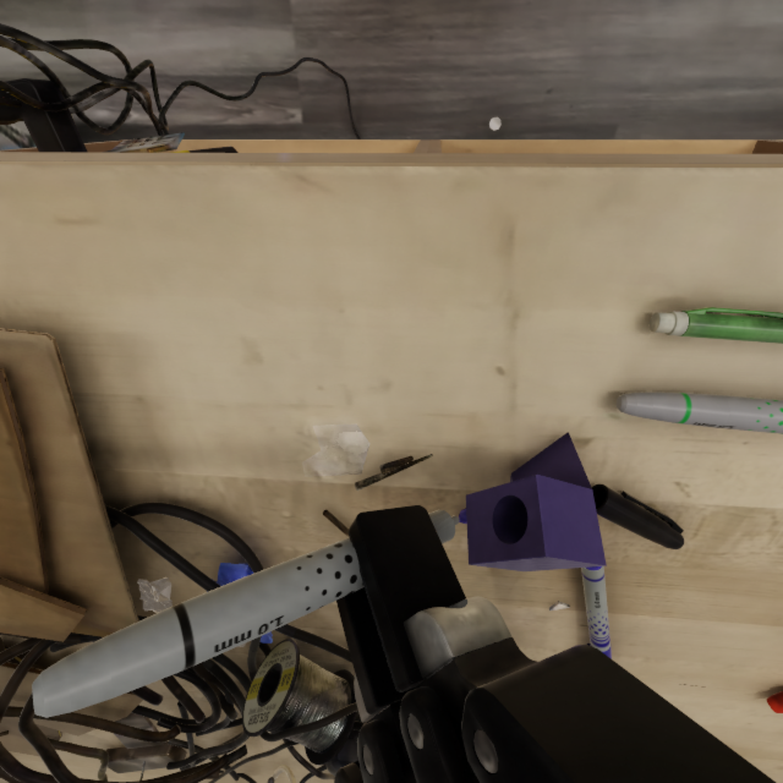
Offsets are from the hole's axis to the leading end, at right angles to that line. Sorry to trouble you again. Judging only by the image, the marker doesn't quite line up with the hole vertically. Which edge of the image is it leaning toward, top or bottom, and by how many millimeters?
Bottom, 3.0 mm

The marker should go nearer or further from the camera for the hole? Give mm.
Nearer, 2.7 mm.

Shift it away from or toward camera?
Toward

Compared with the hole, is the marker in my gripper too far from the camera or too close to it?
It's too far from the camera.

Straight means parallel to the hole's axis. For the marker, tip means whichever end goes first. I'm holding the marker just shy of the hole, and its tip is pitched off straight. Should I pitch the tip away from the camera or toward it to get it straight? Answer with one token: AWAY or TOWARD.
TOWARD

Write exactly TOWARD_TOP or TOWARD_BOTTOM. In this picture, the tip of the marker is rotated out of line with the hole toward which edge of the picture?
TOWARD_TOP

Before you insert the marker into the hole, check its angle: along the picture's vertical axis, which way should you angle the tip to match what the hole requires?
Down

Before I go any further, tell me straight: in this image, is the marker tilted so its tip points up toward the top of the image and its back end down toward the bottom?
Yes
